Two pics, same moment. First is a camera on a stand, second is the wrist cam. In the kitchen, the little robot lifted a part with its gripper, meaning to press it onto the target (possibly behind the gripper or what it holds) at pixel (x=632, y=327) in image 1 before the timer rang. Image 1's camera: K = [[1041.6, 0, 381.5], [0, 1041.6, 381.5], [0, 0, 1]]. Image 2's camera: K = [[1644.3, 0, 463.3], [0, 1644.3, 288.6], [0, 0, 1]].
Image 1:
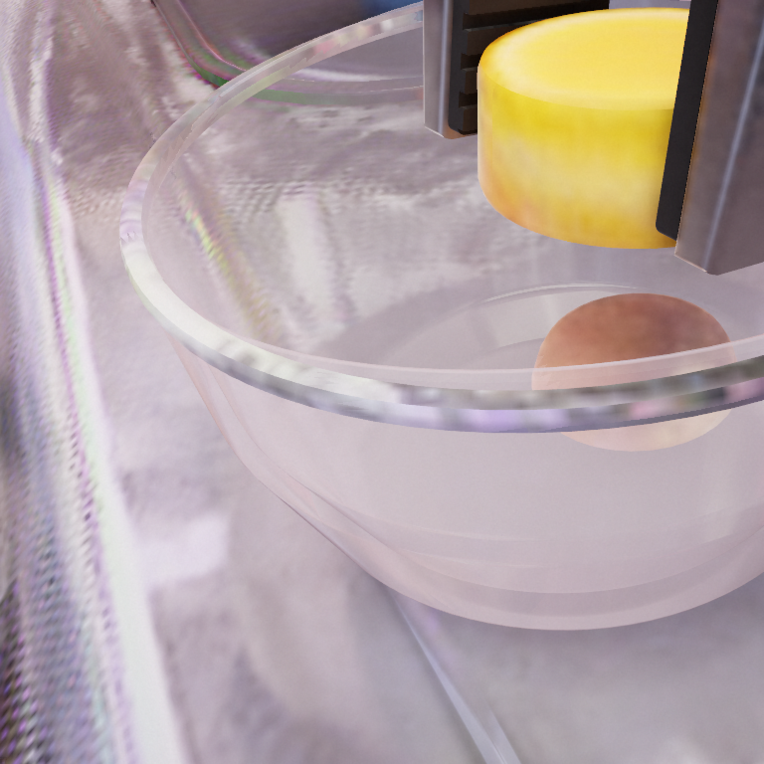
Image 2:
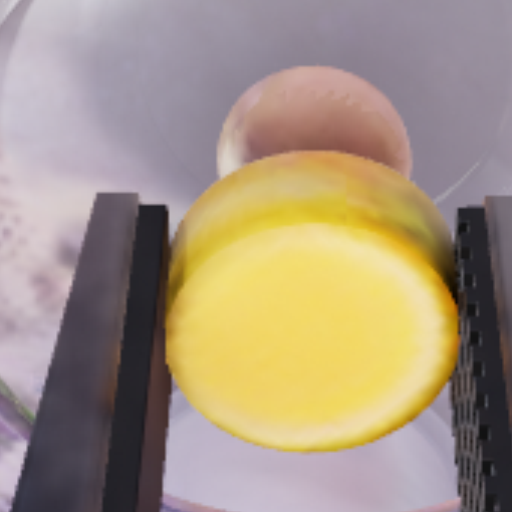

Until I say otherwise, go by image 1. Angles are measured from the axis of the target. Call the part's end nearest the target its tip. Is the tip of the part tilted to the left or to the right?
The tip is tilted to the left.
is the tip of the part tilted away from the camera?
no
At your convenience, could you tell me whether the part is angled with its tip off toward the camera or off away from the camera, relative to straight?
Toward
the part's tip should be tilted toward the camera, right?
no
